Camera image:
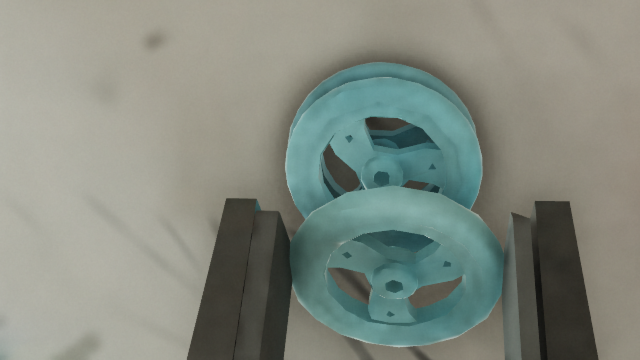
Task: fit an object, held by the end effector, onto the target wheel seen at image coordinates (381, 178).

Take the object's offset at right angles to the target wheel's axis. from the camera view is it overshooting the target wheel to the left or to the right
to the right

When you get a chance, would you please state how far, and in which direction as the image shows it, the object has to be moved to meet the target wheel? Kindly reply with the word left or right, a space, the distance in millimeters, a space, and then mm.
left 3 mm

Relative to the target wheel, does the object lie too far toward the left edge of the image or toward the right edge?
It lies too far toward the right edge.

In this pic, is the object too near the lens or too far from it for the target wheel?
Too far

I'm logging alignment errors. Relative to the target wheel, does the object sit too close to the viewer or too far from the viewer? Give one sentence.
It sits too far from the viewer.

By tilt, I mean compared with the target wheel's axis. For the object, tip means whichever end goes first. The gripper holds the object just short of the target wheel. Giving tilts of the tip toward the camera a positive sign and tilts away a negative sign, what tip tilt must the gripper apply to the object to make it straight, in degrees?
-13°

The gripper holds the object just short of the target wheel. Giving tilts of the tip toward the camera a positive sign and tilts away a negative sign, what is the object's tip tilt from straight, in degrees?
+13°
